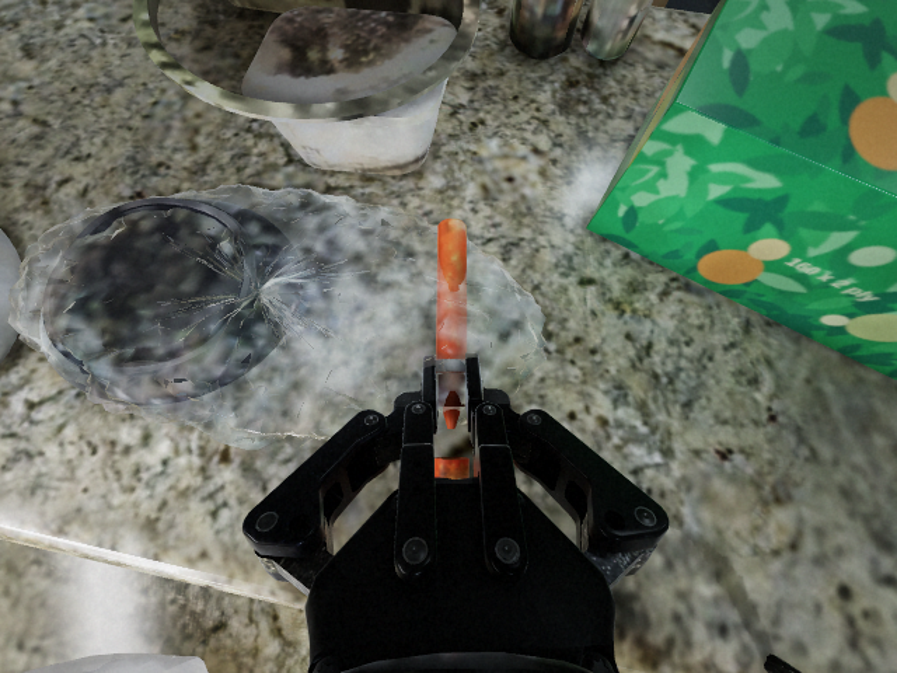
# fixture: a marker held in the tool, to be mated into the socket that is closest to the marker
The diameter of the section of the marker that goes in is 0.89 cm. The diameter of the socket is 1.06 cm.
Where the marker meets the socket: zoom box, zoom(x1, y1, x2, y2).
zoom(360, 370, 510, 520)
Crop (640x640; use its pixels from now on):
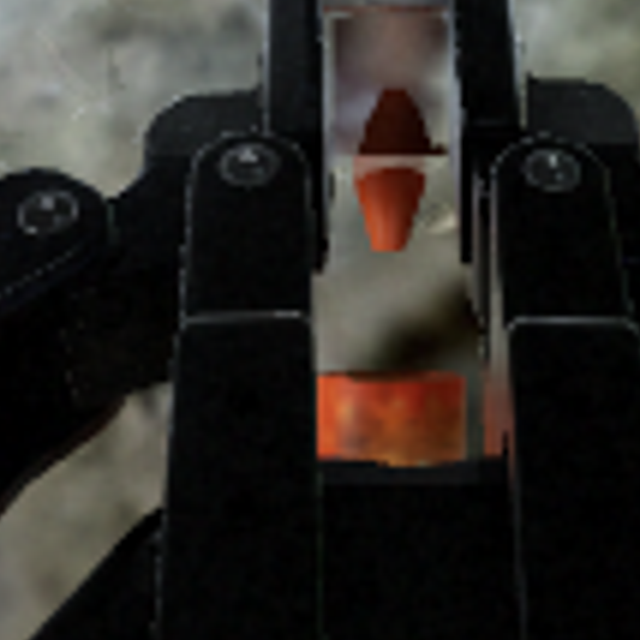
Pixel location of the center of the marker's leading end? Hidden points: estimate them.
x=389, y=249
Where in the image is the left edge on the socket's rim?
x=347, y=374
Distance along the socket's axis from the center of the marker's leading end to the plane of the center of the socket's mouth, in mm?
15.2 mm
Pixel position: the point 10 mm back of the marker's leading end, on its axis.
x=389, y=166
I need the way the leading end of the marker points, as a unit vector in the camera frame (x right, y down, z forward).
[0.00, 0.98, -0.18]
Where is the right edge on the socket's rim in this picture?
x=433, y=376
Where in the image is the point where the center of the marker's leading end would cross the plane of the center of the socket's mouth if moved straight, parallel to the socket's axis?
x=388, y=380
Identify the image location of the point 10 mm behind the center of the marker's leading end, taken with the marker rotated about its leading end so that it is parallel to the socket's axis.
x=390, y=166
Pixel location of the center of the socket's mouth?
x=390, y=375
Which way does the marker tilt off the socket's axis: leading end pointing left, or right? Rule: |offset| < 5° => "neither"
neither
